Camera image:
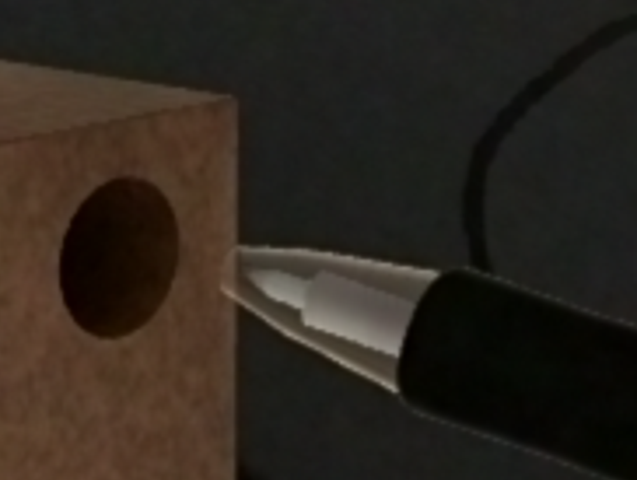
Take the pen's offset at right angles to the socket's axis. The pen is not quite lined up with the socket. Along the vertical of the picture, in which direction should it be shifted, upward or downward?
Downward
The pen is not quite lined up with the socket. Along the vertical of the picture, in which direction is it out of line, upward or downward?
Upward
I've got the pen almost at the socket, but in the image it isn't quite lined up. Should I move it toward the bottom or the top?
bottom
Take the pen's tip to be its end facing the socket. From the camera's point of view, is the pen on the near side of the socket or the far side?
The far side.
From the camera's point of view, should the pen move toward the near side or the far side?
Toward the near side.
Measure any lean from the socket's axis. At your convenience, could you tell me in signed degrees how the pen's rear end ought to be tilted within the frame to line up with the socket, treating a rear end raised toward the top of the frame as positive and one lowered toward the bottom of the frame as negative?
+5°
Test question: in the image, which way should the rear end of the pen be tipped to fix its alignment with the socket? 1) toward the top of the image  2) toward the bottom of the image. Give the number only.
1
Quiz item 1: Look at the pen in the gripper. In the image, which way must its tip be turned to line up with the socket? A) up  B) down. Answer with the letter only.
B
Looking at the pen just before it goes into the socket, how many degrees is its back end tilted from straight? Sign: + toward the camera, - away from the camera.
-17°
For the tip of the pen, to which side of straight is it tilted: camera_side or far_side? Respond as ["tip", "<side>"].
["tip", "camera_side"]
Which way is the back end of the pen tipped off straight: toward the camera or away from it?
The back end is tipped away from the camera.
